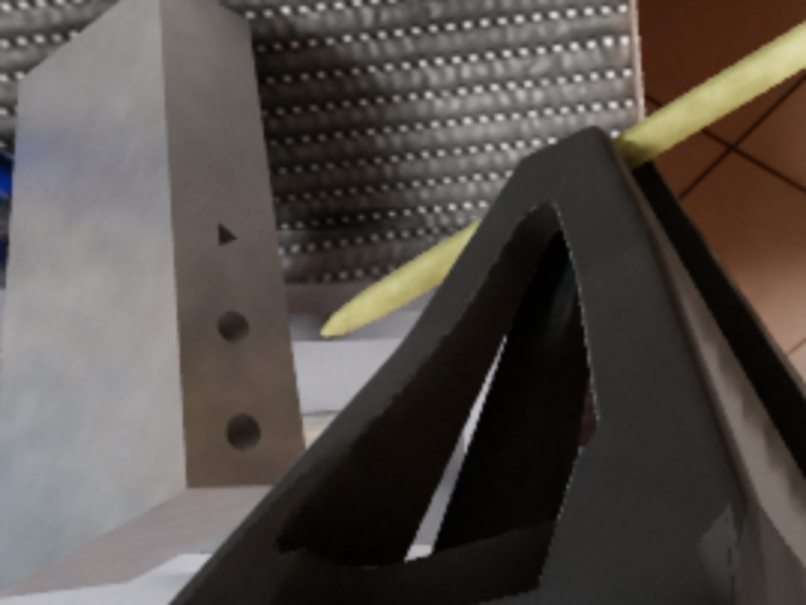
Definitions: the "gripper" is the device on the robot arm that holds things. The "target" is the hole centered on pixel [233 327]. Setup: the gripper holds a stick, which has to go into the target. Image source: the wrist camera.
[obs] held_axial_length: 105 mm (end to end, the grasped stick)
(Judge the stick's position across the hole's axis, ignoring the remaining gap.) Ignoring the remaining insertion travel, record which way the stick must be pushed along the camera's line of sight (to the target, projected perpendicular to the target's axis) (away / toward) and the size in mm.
Away, 2.8 mm

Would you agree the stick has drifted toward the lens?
Yes

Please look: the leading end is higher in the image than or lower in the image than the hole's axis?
lower

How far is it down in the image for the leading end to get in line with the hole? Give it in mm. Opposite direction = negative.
-8.4

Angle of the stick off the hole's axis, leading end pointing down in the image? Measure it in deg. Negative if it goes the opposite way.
1
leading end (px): (324, 332)
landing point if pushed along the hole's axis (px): (245, 379)
